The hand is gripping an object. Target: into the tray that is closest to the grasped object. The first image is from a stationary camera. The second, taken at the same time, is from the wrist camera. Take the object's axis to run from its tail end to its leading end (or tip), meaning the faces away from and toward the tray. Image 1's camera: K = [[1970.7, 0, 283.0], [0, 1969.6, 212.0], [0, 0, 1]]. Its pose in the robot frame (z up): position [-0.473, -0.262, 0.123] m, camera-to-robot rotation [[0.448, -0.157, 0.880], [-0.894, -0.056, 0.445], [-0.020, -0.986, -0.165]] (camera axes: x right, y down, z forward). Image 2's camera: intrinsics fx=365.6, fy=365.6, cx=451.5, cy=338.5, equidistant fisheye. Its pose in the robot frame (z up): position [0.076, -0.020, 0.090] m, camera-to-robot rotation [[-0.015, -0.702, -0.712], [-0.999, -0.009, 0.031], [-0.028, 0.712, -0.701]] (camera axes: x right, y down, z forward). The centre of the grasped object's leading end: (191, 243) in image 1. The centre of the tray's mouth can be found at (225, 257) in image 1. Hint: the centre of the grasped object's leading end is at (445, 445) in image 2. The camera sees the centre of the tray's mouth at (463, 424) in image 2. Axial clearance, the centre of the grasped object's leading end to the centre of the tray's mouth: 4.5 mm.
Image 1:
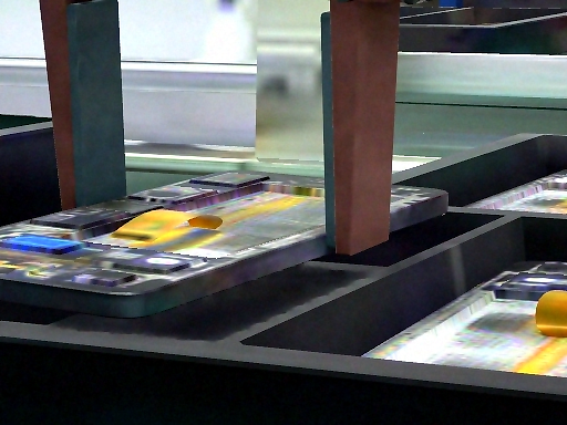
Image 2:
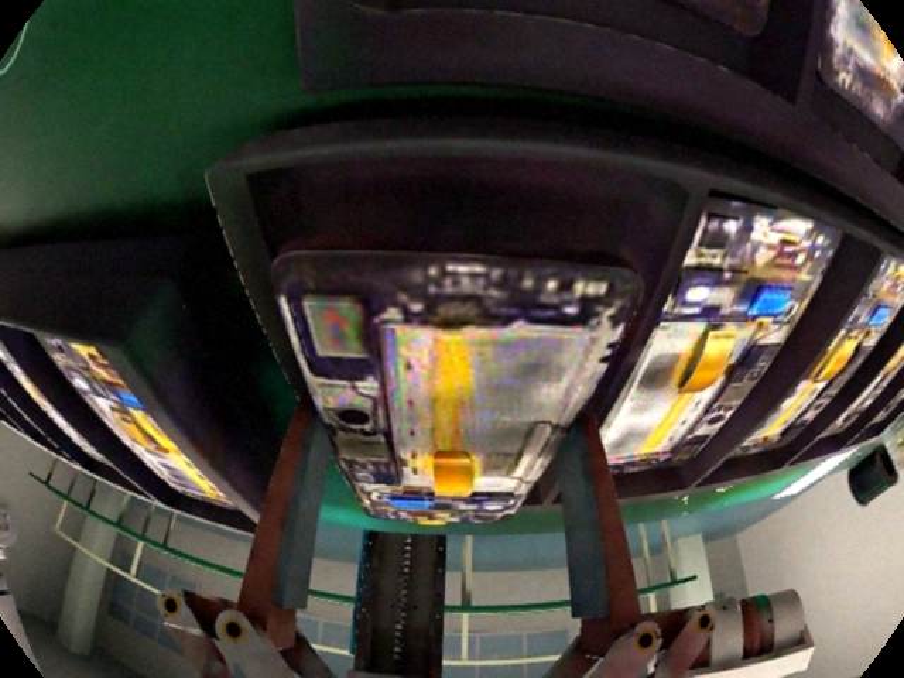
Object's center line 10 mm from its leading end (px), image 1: (191, 205)
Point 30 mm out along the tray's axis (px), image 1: (223, 143)
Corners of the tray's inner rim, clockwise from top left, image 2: (243, 172), (694, 182), (542, 504), (376, 501)
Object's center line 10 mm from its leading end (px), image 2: (444, 471)
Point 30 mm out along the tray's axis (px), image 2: (462, 509)
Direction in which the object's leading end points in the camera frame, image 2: [0.00, -0.71, 0.70]
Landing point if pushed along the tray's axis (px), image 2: (445, 434)
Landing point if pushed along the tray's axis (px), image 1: (192, 260)
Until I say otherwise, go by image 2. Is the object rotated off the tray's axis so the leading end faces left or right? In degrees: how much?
Left, 2 degrees
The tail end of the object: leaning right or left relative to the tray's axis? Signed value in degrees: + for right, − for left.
2
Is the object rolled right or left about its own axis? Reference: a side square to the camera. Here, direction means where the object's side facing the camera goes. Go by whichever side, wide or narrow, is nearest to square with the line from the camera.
Right
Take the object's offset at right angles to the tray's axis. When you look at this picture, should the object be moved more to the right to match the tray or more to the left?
right
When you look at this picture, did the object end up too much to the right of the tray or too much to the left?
left
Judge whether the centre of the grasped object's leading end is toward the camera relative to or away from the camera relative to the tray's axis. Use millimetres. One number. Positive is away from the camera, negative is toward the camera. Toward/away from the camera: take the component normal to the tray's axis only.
7.2
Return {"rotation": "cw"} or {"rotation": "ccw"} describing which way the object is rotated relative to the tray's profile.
{"rotation": "cw"}
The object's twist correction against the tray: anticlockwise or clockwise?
The twist correction is anticlockwise.
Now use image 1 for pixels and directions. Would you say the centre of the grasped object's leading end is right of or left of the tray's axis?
Left
